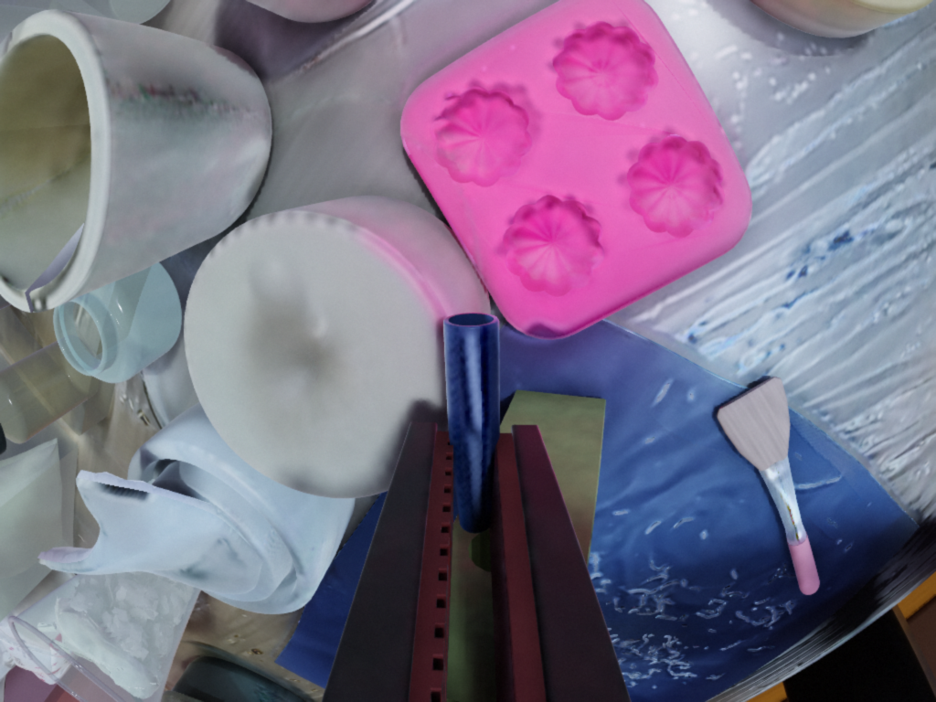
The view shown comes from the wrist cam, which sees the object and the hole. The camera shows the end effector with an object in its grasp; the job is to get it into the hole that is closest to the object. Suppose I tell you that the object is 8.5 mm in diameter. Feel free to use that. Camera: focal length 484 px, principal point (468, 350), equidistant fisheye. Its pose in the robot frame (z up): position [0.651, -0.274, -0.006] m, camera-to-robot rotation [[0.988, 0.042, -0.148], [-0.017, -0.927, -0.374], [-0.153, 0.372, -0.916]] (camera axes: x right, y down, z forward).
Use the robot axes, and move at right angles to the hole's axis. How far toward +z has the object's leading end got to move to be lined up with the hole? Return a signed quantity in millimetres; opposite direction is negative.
-2.8
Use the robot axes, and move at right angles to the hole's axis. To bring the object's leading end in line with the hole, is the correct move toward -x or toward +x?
+x
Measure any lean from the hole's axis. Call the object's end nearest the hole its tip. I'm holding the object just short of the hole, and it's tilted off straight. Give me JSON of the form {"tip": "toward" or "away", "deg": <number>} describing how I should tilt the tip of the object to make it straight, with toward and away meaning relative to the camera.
{"tip": "away", "deg": 3}
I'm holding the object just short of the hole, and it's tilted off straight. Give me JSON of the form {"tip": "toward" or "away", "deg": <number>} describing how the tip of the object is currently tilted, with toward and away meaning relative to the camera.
{"tip": "toward", "deg": 3}
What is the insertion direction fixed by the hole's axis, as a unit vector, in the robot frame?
[0.00, -1.00, 0.00]
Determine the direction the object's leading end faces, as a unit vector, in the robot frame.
[0.02, -1.00, 0.05]
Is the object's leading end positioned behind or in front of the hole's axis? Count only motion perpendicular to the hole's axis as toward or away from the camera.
In front
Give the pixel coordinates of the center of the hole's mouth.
(500, 549)
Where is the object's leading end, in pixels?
(476, 526)
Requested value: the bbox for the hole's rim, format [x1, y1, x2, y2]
[468, 528, 533, 573]
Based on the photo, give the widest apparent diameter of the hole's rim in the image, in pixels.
65
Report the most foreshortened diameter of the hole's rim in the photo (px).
45
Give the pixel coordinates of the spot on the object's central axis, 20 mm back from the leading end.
(474, 435)
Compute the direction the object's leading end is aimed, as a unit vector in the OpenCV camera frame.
[0.03, 0.94, 0.33]
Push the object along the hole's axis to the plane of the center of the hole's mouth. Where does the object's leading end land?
(476, 557)
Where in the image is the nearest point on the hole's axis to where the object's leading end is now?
(502, 518)
